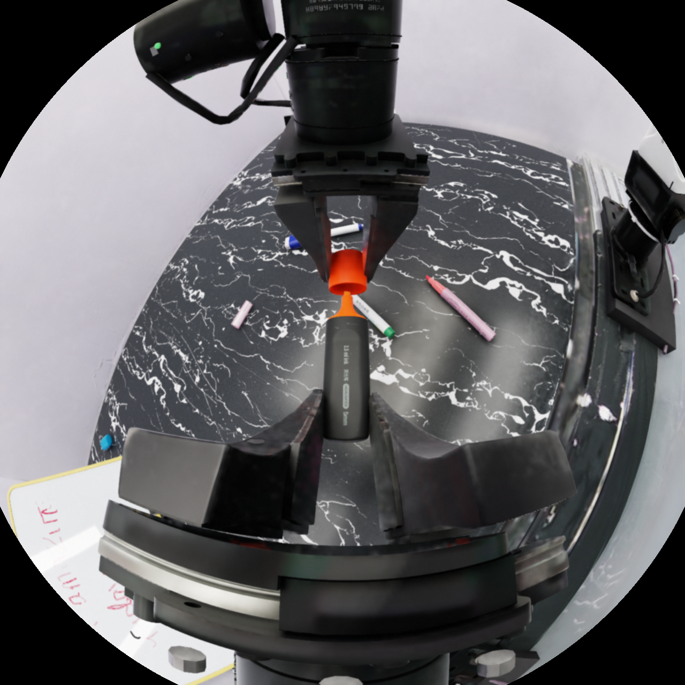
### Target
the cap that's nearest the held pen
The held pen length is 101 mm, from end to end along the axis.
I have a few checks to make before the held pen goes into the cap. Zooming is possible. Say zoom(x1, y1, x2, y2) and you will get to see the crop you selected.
zoom(310, 230, 410, 330)
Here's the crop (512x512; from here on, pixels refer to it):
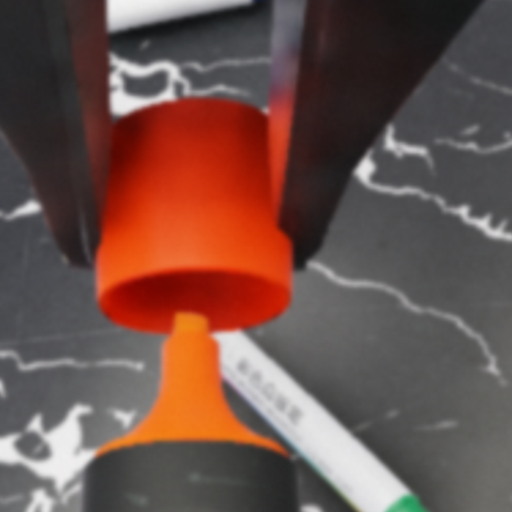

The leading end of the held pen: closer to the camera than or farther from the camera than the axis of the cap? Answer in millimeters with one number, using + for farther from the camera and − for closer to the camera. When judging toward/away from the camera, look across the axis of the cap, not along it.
0.1
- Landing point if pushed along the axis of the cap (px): (191, 302)
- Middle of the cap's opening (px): (194, 302)
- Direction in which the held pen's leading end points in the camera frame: [0.02, -0.87, 0.49]
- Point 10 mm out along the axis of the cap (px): (194, 363)

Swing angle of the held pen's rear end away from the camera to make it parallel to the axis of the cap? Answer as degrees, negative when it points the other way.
7

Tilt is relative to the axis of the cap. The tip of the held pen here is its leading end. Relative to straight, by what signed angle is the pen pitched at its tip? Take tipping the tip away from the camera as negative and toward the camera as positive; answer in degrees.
-7°
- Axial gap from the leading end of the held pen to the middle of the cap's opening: 1.6 mm
